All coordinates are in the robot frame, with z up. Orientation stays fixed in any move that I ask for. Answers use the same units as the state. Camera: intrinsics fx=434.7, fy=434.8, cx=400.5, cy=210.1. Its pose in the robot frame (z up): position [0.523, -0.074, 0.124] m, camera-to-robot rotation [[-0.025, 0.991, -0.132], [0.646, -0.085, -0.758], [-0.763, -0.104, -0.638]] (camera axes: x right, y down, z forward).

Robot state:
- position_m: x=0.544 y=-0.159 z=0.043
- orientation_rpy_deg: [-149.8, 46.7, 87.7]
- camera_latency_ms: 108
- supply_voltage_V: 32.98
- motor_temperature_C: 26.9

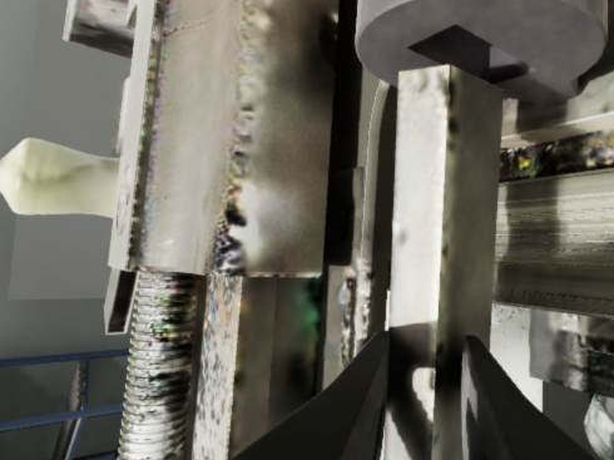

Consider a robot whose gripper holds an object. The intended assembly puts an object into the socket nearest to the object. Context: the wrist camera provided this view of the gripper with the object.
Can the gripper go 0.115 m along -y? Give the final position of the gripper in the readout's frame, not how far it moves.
x=0.544 y=-0.274 z=0.043
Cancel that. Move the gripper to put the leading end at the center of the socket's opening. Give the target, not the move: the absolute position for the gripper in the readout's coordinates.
x=0.539 y=-0.154 z=0.041
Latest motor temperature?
26.9 C
